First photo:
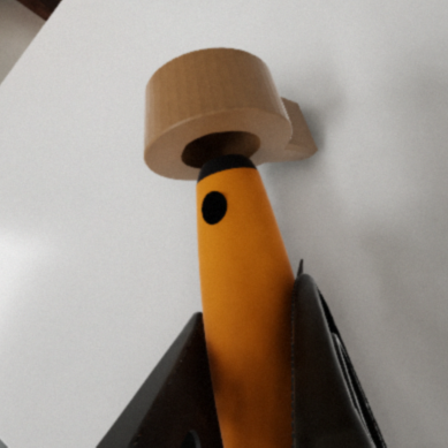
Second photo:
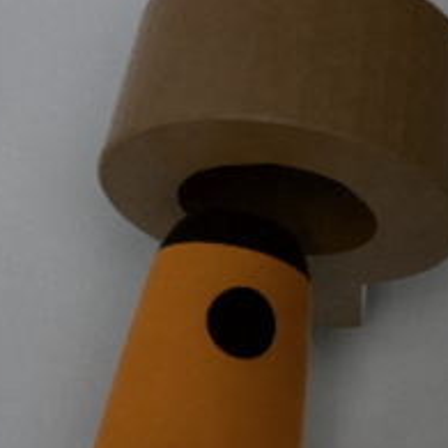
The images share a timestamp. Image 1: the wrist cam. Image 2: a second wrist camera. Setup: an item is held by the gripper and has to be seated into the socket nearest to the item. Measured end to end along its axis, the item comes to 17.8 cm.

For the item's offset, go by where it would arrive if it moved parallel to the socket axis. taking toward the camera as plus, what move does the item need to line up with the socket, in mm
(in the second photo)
+6 mm

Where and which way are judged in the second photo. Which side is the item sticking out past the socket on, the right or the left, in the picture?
left
